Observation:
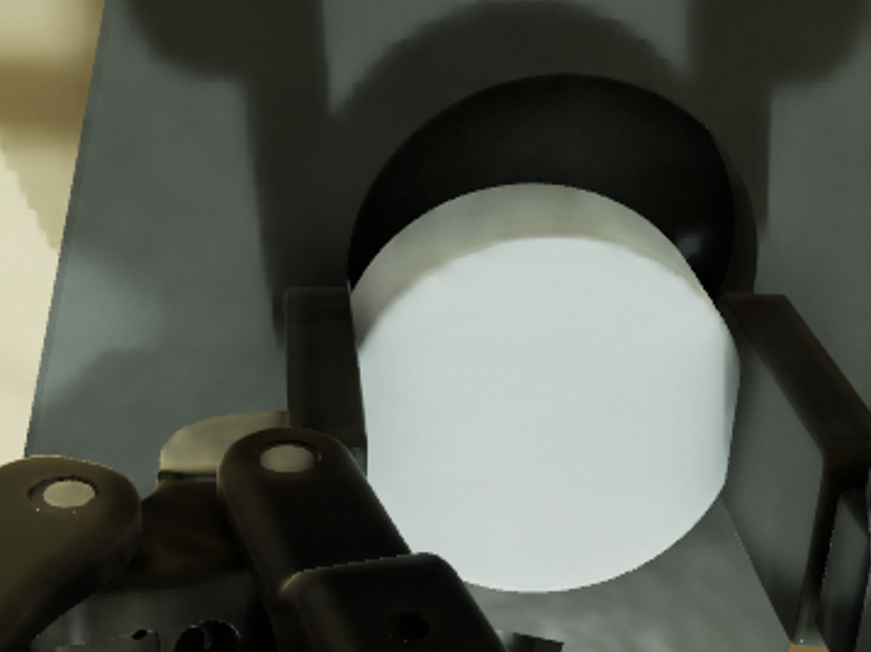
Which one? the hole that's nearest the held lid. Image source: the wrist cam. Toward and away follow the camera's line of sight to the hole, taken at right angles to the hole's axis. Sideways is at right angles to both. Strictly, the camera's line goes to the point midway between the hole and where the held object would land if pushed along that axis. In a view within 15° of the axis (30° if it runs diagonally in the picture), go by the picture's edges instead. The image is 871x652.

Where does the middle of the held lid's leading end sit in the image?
x=521, y=359
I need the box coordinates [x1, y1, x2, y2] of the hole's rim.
[347, 74, 757, 450]
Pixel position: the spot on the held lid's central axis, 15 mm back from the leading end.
x=540, y=415
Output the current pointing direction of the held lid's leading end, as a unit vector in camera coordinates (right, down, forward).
[0.04, -0.36, 0.93]
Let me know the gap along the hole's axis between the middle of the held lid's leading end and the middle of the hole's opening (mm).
1.6 mm
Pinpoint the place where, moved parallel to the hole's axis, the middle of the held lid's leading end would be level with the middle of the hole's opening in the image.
x=520, y=353
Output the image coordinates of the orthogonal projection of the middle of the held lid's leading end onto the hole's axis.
x=553, y=277
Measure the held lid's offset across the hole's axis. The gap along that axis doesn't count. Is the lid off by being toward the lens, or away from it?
Away from the lens, 8.7 mm.
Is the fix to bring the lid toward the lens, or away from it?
Toward the lens, 8.7 mm.
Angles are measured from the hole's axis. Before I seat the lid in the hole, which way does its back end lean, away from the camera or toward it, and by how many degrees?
Toward the camera, by 2 degrees.
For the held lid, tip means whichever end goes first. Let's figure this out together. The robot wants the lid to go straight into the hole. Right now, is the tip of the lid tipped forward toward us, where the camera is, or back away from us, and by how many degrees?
Back away from us, 2 degrees.
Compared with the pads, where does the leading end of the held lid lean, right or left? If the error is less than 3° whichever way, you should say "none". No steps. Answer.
none
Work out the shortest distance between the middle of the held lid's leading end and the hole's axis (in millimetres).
11.0 mm
